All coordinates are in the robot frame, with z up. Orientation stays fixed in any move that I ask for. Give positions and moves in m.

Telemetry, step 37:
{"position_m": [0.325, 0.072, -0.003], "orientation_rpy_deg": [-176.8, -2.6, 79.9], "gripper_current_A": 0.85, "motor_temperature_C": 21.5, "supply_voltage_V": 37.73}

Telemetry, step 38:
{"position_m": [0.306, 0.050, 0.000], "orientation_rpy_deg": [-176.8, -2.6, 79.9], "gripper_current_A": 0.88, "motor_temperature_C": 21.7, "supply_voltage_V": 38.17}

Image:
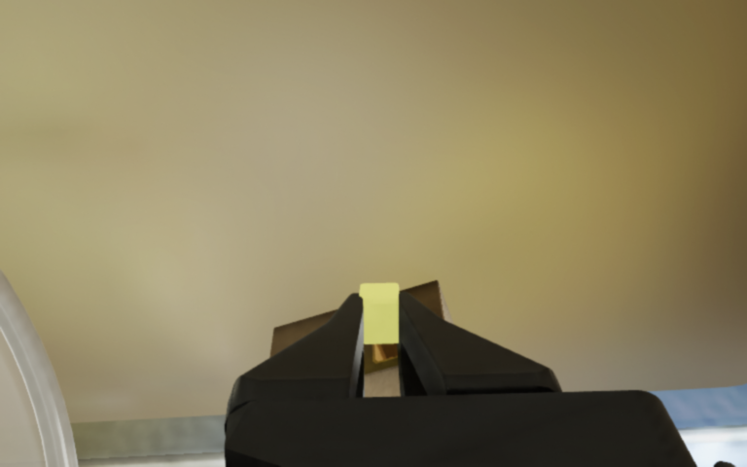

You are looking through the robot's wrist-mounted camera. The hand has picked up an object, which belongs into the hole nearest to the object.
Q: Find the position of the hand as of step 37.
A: [0.325, 0.072, -0.003]
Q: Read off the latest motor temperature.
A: 21.7 C
